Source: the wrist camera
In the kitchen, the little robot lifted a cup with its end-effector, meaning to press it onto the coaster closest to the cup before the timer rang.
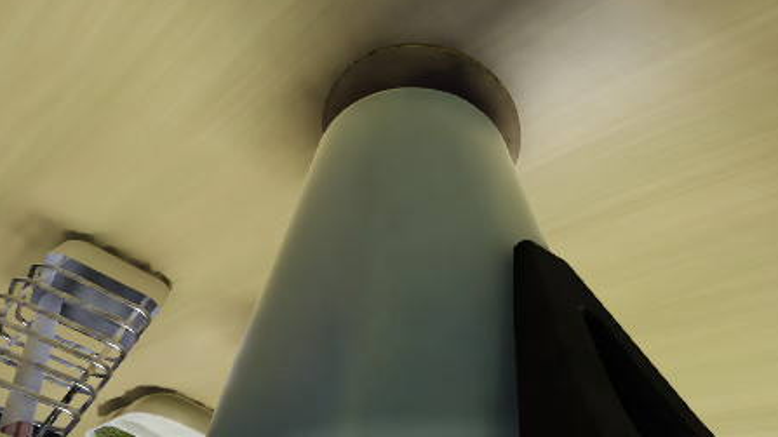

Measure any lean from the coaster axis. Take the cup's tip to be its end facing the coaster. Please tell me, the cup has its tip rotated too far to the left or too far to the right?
Too far to the left.
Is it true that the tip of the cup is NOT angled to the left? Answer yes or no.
no
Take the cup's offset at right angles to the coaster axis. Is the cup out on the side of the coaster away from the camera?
Yes
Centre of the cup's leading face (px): (413, 169)
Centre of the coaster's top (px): (418, 142)
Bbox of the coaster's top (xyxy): [321, 45, 521, 215]
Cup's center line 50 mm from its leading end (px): (414, 272)
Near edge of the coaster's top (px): (441, 48)
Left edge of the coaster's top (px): (320, 119)
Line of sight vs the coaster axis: 35°
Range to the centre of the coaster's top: 16.2 cm
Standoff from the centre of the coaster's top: 13.1 mm
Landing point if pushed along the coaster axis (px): (417, 152)
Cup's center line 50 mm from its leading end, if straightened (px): (389, 271)
